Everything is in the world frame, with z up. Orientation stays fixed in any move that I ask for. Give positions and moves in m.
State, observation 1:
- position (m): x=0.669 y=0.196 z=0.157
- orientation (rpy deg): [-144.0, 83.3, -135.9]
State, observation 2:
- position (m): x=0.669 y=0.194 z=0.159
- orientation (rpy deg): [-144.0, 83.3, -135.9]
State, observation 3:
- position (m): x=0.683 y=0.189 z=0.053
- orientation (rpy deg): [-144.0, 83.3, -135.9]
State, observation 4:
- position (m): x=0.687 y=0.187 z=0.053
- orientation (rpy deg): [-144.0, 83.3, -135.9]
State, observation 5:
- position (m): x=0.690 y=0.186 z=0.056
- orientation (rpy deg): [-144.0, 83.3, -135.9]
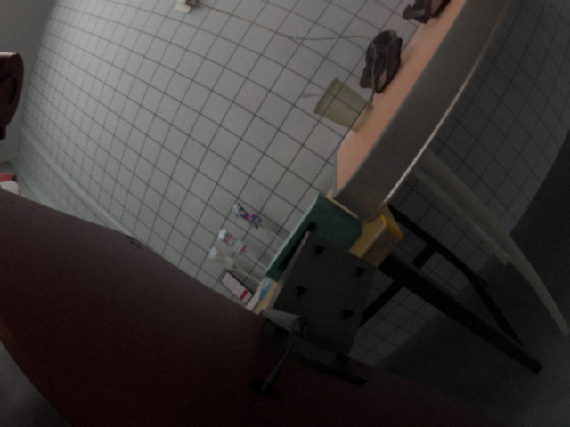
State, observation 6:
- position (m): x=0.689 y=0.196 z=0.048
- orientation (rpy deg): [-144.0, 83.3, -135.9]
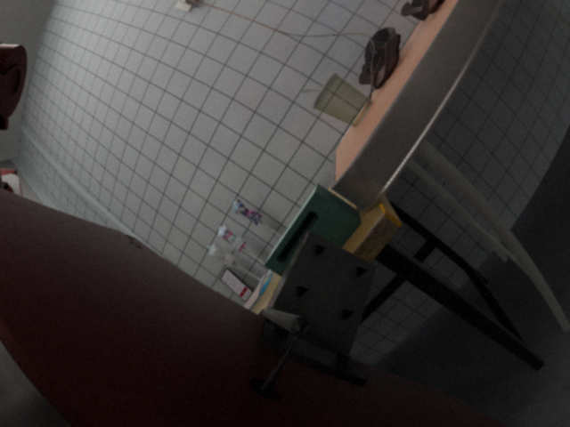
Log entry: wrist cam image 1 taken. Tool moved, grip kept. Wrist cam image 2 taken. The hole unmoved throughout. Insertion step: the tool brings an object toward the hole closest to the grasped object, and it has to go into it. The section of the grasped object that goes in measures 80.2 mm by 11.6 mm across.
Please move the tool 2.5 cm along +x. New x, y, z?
x=0.714 y=0.196 z=0.048
